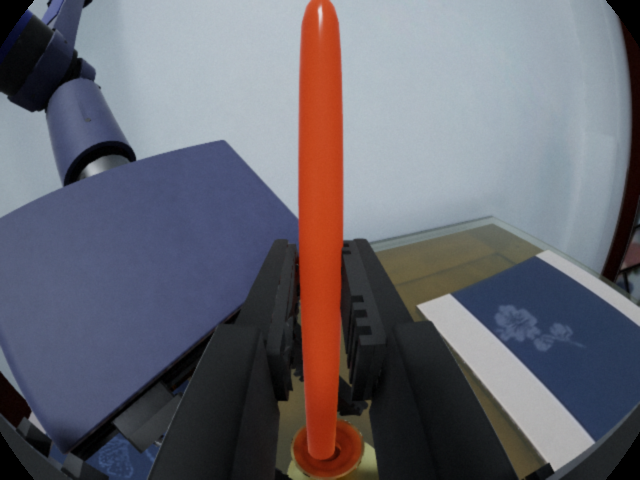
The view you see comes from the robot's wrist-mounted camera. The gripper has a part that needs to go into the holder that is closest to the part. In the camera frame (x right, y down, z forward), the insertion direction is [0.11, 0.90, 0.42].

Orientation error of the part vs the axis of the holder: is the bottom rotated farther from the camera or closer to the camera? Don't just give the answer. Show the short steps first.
Bottom at (321, 450)
50 mm back along its center line: (321, 375)
If it were straight, that would be at (303, 399)
The difference has a component of 21.0 px farther from the camera
At about 2.59 px/mm, that's 21.0 / 2.59 = 8.1 mm
Its top leans asin(8.1 / 50) = 9° that way, so its bottom points closer to the camera
Answer: closer

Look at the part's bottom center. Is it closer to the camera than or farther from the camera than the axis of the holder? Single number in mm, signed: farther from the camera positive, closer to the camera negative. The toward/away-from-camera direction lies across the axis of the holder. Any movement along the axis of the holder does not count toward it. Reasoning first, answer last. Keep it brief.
Bottom at (321, 450), holder at (327, 447)
Gap along the axis ≈ 6.4 mm
Pushed straight in, it lands at (322, 454)
Its miss has a component of 5.7 px closer to the camera
Scale that way ≈ 1.85 px/mm
Offset = 5.7 / 1.85 = 3.1 mm
Answer: -3.1
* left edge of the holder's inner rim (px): (295, 454)
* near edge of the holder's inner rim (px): (336, 474)
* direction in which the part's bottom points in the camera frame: [0.00, 0.97, 0.23]
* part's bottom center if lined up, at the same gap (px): (325, 442)
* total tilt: 13 degrees
